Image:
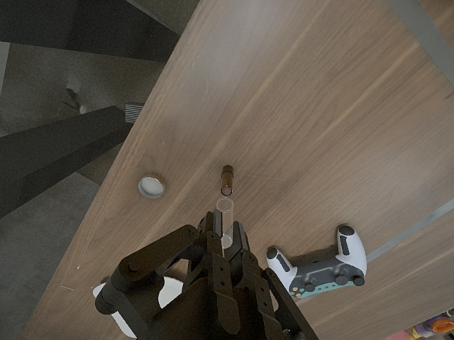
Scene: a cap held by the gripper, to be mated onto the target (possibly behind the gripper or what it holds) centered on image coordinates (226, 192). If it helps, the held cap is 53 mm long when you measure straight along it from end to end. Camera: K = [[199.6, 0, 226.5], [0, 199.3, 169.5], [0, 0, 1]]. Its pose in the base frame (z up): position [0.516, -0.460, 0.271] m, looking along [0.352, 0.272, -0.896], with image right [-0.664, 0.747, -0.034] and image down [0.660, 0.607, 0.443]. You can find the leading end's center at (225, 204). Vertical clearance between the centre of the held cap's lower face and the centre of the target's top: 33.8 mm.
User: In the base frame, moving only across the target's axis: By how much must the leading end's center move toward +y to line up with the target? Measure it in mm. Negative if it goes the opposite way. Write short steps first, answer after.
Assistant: Move to the right ≈ 0.3 mm, along [-0.62, 0.79, 0.00]
Move away from the viewer ≈ 7.0 mm, along [0.79, 0.62, 0.00]
y: 0.3 × 0.79 + 7.0 × 0.62 = 4.6 mm
=> 4.6
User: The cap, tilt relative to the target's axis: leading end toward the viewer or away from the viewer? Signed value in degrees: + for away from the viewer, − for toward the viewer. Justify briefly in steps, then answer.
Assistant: If it were straight, the cap would be seen about 36° from end-on
It's seen about 36° from end-on
Its rear end leans 36 - 36 = 0°
=> 0
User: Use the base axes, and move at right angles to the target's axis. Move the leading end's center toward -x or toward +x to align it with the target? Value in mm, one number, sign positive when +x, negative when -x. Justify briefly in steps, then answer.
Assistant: Move to the right ≈ 0.3 mm, along [-0.62, 0.79, 0.00]
Move away from the viewer ≈ 7.0 mm, along [0.79, 0.62, 0.00]
x: 0.3 × -0.62 + 7.0 × 0.79 = 5.3 mm
=> 5.3
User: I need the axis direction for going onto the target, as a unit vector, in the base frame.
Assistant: [0.00, 0.00, -1.00]
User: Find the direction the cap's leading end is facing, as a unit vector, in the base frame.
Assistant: [-0.01, 0.00, -1.00]
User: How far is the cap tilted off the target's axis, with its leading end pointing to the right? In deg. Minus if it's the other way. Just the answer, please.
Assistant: 0
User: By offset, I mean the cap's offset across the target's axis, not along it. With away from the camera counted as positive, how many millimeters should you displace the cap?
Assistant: 7.0 mm
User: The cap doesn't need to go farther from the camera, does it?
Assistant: Yes, it does.
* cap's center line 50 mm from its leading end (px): (222, 239)
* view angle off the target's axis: 33°
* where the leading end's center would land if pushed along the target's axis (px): (226, 187)
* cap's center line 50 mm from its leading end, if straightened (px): (222, 239)
